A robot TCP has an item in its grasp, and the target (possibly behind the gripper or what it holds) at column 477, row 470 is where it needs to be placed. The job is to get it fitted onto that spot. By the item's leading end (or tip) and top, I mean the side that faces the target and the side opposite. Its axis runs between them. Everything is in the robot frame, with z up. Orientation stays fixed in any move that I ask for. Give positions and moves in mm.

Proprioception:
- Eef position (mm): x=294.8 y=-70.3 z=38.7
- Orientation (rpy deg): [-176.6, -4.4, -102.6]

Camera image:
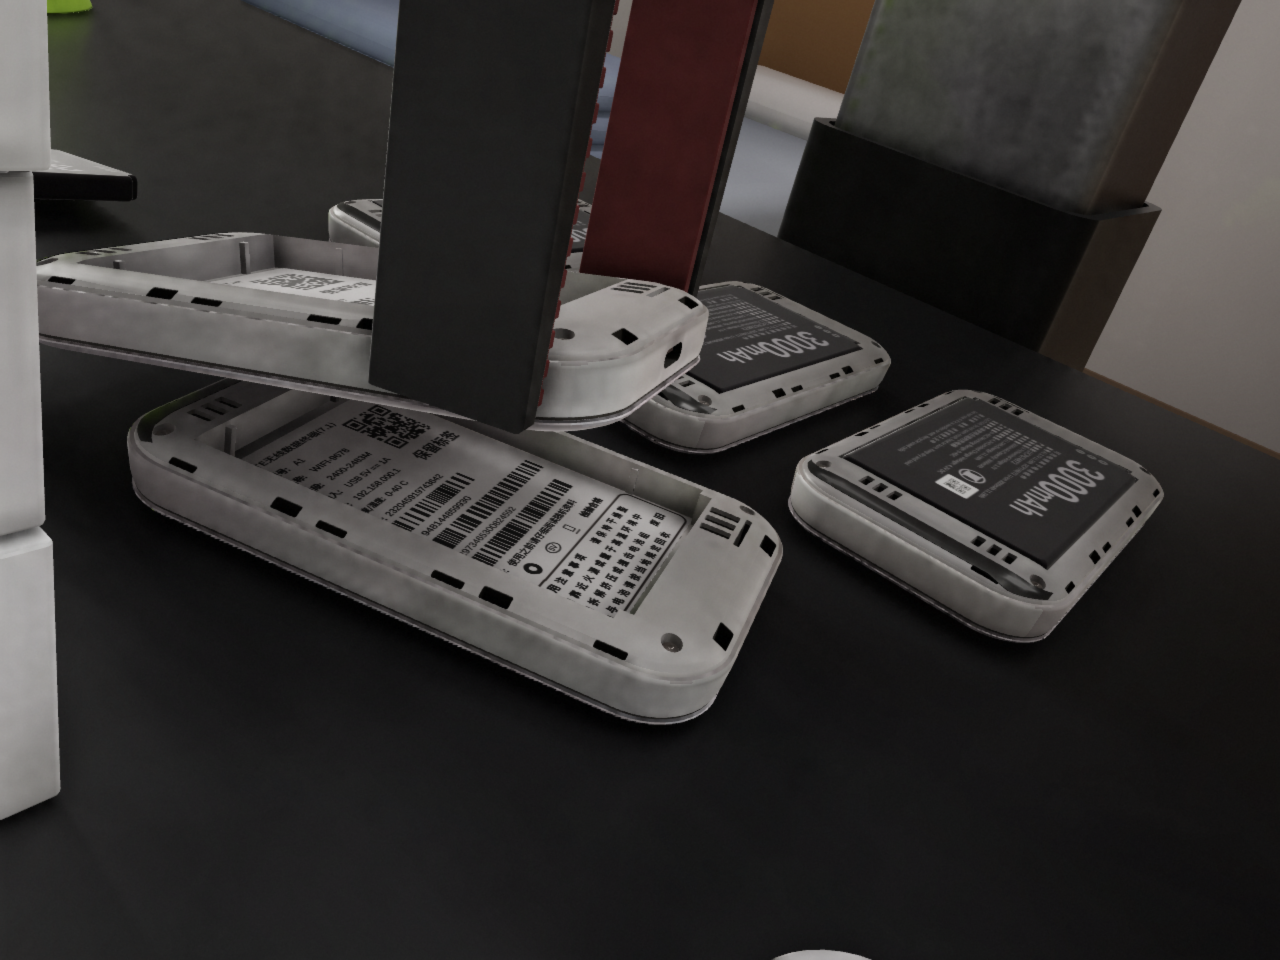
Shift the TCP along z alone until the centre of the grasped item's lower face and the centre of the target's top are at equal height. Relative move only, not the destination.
x=0.0 y=0.0 z=-13.6

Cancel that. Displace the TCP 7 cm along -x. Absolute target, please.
x=224.8 y=-70.3 z=38.7
